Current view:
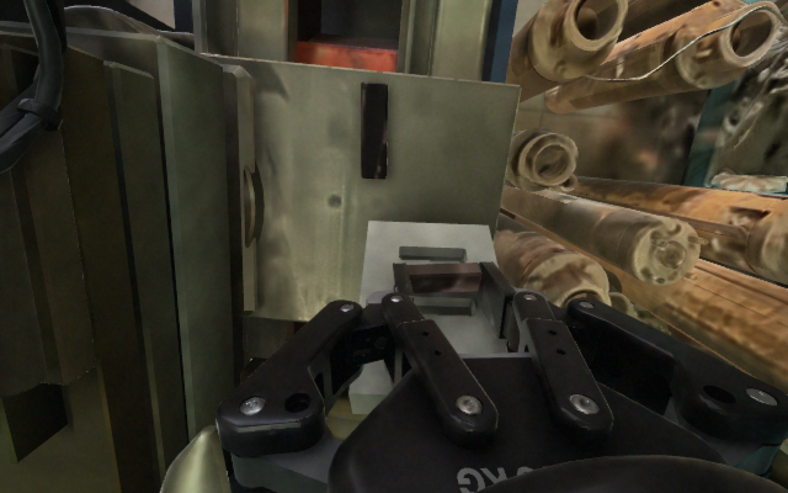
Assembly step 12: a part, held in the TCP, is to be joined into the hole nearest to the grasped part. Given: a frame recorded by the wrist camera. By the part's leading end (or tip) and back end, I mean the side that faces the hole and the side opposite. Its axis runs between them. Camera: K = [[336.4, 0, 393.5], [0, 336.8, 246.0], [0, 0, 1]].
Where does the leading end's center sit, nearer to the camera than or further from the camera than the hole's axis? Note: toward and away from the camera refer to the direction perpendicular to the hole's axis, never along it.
Further
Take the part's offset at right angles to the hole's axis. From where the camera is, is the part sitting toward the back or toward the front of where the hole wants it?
back
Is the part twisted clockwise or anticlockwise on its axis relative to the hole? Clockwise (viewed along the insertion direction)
Anticlockwise
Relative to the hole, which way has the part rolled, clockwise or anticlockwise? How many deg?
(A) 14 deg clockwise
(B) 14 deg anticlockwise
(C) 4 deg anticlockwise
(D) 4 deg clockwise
C
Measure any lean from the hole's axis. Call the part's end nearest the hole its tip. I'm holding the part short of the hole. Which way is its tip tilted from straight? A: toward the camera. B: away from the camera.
A
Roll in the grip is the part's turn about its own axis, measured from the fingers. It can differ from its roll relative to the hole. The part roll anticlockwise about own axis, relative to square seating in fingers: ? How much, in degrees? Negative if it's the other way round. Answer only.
1
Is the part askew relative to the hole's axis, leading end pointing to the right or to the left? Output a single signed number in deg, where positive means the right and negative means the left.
2
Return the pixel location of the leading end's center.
(441, 287)
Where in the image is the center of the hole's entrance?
(436, 305)
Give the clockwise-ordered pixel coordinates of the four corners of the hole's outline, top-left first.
(397, 295), (473, 298), (476, 316), (397, 313)
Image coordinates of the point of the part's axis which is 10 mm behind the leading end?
(443, 274)
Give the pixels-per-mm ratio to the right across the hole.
1.9
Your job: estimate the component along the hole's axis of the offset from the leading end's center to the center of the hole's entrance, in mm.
6 mm
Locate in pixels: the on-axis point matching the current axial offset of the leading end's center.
(437, 299)
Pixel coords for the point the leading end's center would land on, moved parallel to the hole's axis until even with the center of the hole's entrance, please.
(439, 293)
